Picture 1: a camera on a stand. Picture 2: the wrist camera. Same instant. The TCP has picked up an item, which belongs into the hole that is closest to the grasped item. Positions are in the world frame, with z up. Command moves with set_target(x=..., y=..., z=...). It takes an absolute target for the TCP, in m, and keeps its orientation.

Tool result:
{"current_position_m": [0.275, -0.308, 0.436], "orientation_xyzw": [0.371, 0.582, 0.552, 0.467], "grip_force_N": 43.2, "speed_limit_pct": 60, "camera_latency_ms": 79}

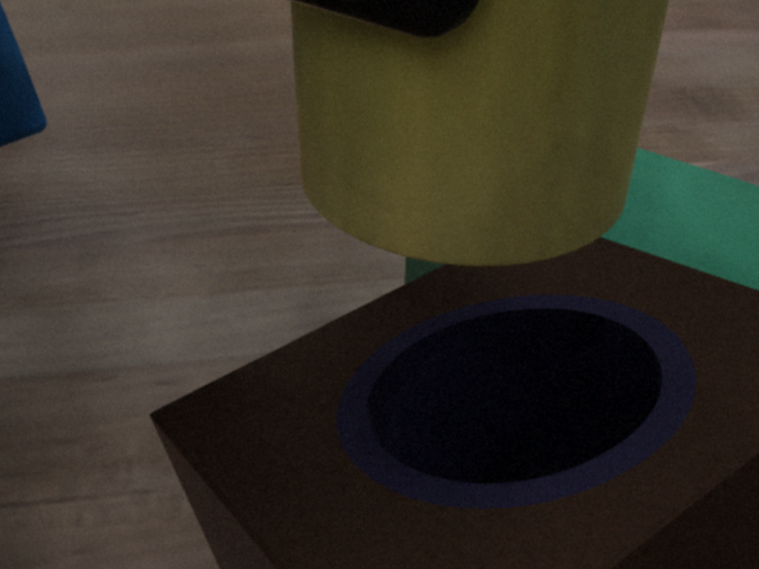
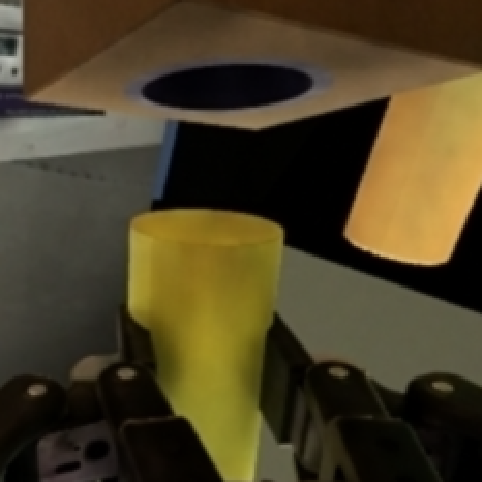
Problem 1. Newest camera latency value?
79 ms
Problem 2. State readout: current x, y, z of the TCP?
[0.275, -0.308, 0.436]
